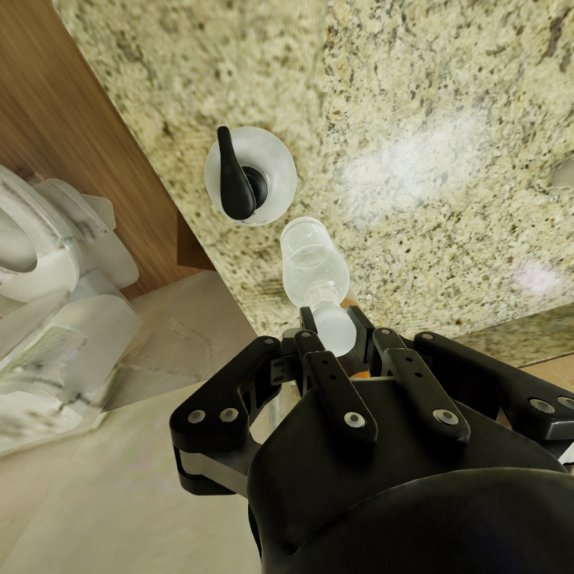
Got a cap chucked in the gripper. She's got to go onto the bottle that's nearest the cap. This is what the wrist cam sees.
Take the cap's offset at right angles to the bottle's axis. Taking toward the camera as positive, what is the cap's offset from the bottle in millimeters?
1.8 mm
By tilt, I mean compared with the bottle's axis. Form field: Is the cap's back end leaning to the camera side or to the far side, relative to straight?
The back end leans 12° to the camera side.
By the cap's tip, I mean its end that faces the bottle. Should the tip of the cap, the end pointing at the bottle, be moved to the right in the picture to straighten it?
Yes
